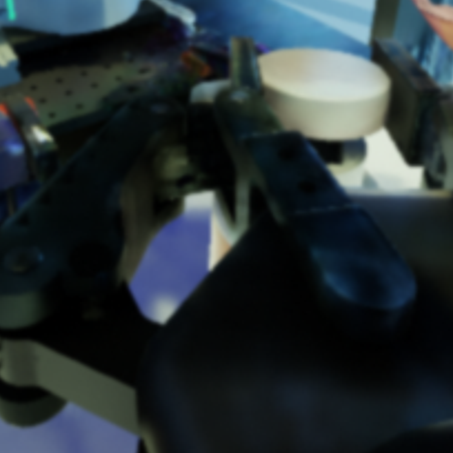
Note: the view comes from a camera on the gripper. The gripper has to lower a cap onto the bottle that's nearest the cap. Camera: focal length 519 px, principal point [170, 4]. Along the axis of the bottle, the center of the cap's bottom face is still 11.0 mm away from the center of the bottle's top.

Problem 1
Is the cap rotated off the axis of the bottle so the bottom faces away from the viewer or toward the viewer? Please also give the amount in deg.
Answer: 7° toward

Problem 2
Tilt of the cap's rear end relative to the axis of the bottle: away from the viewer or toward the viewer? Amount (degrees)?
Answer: 7° away
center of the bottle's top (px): [307, 137]
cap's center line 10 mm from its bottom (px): [318, 76]
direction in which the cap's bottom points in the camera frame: [0.00, 0.97, 0.25]
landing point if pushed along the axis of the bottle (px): [311, 138]
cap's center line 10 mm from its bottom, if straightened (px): [319, 78]
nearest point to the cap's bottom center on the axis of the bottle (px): [311, 106]
